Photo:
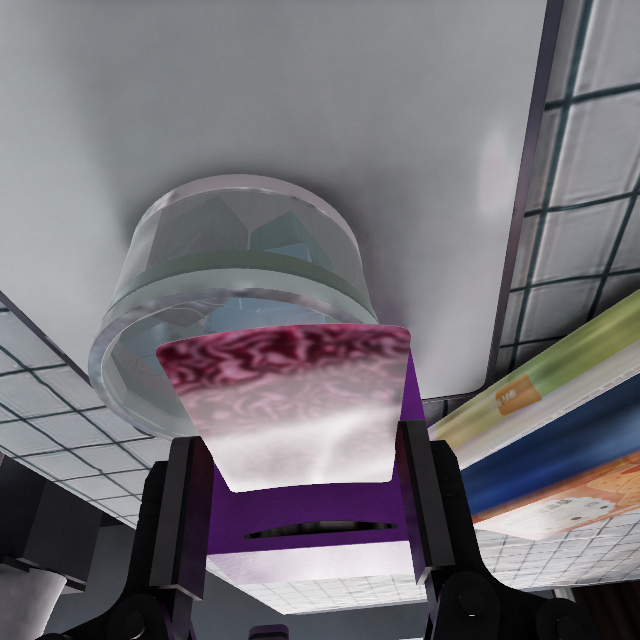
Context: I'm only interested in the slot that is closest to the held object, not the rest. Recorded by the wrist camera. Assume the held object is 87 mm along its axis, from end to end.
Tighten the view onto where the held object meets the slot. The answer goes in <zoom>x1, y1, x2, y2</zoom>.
<zoom>180, 270, 550, 640</zoom>
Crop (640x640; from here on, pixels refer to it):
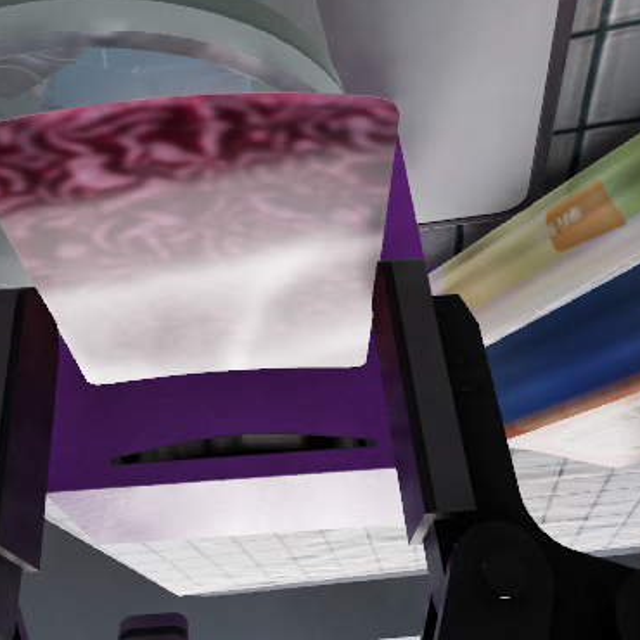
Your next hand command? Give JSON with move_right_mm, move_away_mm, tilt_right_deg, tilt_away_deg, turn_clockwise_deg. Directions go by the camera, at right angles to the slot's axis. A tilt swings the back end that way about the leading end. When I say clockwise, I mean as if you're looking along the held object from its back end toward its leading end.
{"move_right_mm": -0.3, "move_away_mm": -2.9, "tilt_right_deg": -1, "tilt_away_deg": -1, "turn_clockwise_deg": 0}
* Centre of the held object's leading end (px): (227,373)
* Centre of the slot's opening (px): (242,445)
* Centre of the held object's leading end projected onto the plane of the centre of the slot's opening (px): (241,432)
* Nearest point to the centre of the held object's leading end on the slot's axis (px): (228,387)
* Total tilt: 1.3°
